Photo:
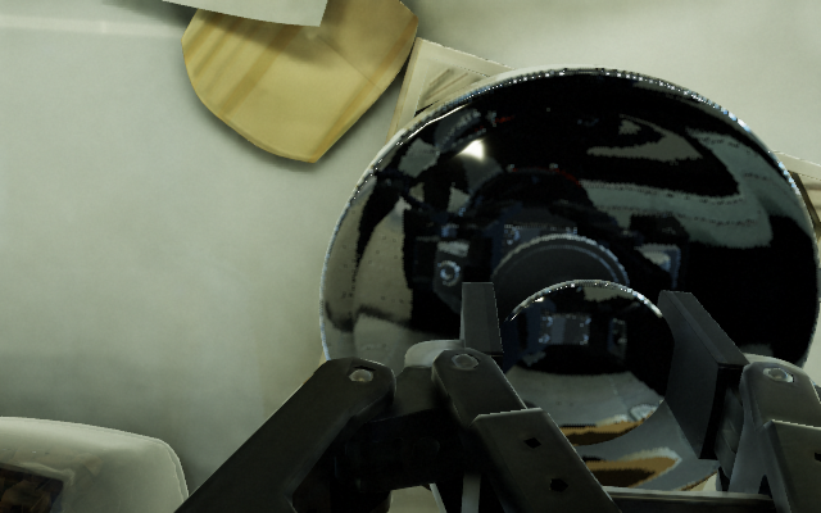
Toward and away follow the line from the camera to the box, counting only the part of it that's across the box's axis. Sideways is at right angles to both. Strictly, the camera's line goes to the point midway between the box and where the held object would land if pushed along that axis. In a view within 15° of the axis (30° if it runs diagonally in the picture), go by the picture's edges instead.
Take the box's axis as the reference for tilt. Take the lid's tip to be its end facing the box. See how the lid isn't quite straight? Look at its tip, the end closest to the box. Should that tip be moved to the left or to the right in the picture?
Left

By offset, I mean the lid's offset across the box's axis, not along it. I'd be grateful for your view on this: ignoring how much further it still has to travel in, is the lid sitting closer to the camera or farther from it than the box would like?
closer
